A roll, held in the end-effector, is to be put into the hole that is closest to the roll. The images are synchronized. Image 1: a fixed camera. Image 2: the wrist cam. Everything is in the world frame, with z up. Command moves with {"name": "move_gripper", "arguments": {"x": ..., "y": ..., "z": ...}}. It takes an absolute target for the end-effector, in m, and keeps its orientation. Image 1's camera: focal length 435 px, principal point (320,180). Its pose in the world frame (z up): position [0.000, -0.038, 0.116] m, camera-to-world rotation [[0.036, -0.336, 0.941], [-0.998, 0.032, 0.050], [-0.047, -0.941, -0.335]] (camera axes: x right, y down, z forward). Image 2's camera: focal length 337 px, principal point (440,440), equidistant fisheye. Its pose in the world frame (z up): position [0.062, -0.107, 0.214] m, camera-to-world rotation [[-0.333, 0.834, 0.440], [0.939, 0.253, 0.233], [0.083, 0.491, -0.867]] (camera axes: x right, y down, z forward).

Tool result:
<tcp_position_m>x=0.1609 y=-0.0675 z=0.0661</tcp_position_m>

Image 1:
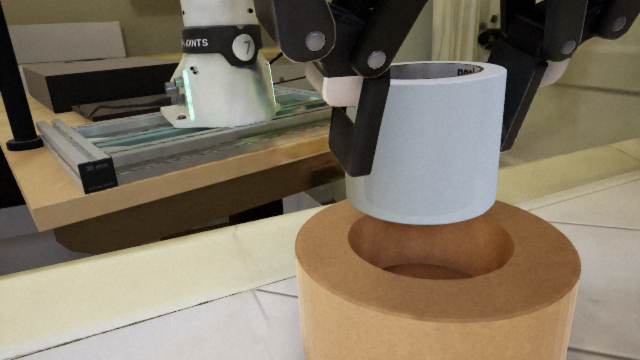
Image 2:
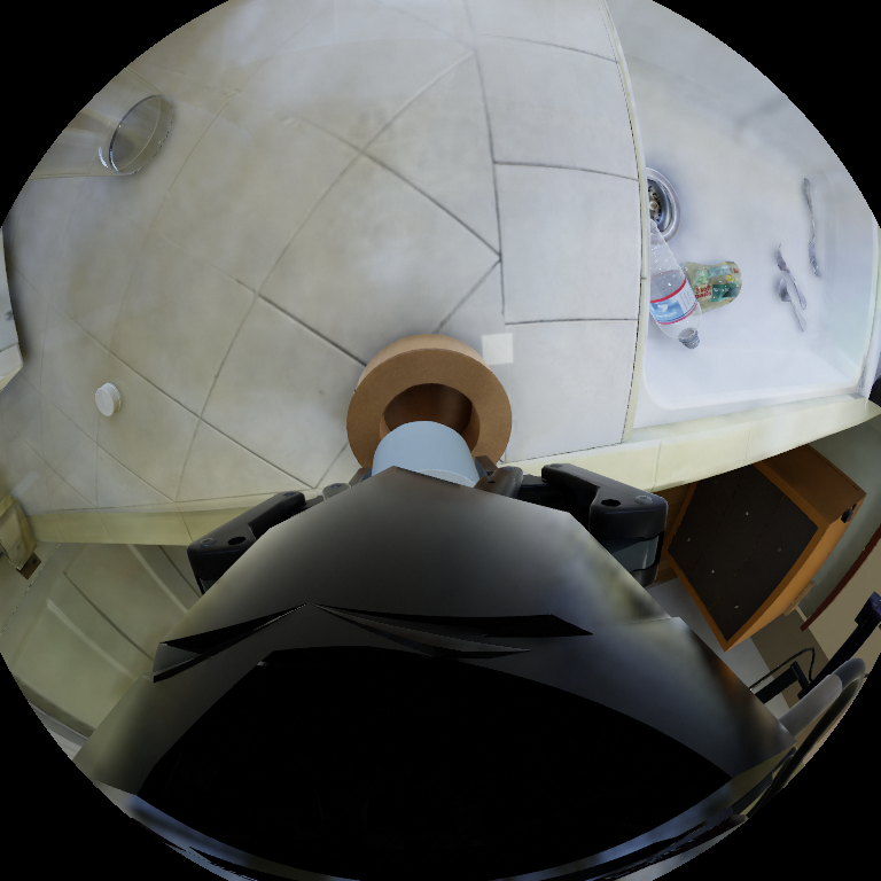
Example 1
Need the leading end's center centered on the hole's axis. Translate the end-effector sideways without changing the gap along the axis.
{"name": "move_gripper", "arguments": {"x": 0.1432, "y": -0.0681, "z": 0.0661}}
